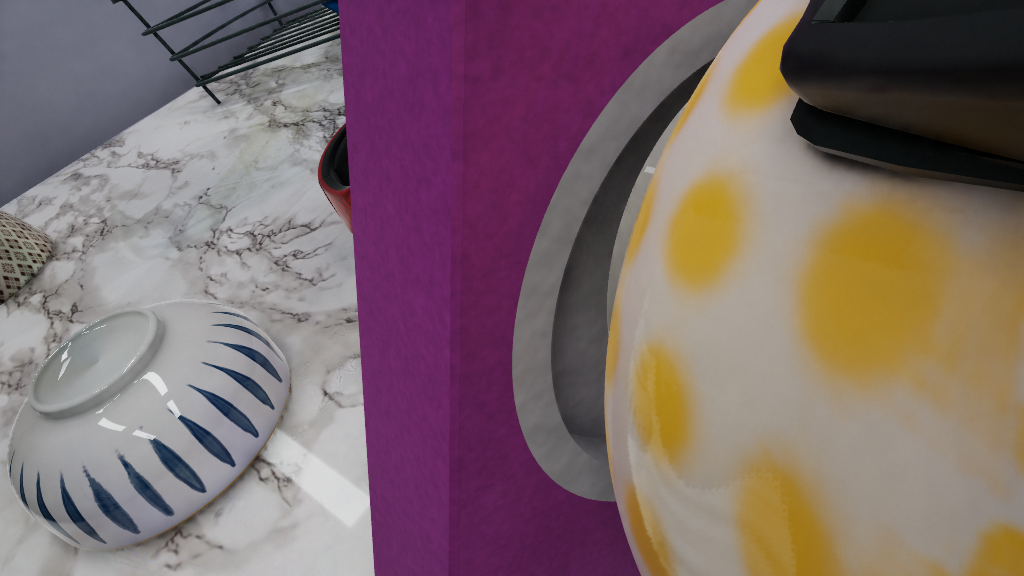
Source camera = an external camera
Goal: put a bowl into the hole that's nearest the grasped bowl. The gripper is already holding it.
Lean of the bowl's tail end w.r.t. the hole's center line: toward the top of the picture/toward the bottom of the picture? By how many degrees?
up, 5 degrees

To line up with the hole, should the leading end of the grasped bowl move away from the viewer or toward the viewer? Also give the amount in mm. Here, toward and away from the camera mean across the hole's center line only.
away, 12.0 mm

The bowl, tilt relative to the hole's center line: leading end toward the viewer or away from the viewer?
toward

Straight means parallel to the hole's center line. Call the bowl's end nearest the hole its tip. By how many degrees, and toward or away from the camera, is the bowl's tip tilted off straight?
2 degrees, toward the camera.

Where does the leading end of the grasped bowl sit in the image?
[724, 245]

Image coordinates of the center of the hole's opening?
[729, 276]

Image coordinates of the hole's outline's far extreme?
[820, 314]

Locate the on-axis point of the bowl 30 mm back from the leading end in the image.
[936, 312]

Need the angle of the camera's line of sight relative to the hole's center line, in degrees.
59 degrees

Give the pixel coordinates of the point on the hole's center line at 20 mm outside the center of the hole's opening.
[837, 326]

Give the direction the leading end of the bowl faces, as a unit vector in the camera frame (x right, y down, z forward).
[-0.63, -0.32, 0.71]

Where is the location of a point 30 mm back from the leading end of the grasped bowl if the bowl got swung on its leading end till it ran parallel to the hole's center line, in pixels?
[923, 331]
